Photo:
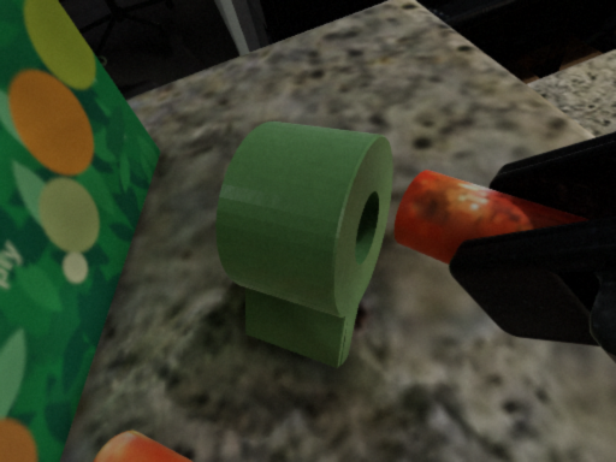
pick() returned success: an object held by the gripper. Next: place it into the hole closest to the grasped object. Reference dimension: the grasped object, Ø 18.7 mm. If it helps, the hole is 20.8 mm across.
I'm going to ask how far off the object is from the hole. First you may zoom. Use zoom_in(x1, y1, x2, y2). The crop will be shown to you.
zoom_in(290, 50, 530, 290)
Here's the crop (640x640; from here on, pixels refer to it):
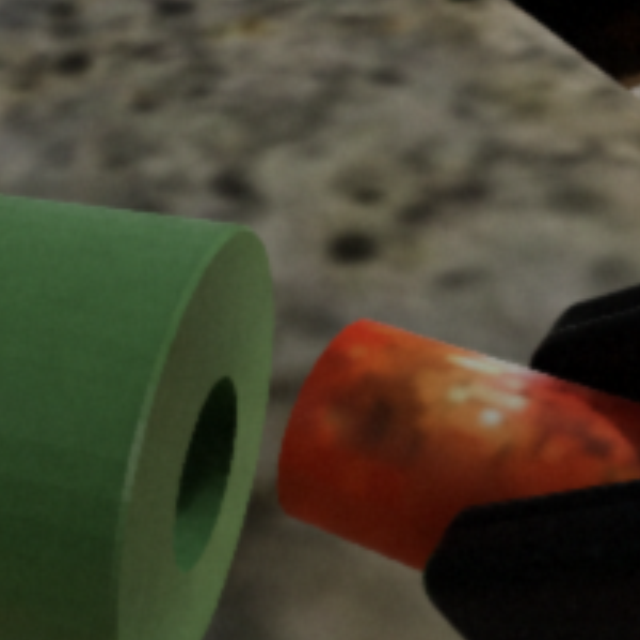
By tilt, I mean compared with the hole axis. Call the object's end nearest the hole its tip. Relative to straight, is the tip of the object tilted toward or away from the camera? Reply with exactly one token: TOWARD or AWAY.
AWAY
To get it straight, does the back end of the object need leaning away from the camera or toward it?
Away from the camera
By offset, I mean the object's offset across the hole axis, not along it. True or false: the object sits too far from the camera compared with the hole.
False
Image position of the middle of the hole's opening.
[207, 475]
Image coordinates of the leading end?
[333, 421]
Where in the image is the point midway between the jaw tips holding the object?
[580, 524]
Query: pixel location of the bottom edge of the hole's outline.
[186, 572]
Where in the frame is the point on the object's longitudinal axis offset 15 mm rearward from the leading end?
[498, 482]
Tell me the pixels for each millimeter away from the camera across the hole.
2.3
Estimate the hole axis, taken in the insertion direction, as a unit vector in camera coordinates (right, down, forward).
[-0.90, -0.21, 0.37]
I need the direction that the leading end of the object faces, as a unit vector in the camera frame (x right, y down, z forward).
[-0.74, -0.36, 0.56]
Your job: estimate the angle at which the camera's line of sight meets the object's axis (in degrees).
69°
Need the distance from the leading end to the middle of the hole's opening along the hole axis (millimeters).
13 mm
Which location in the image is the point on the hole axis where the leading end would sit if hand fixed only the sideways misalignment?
[329, 502]
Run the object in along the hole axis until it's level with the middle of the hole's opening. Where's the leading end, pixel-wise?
[197, 395]
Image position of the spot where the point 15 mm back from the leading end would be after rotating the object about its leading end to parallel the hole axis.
[512, 455]
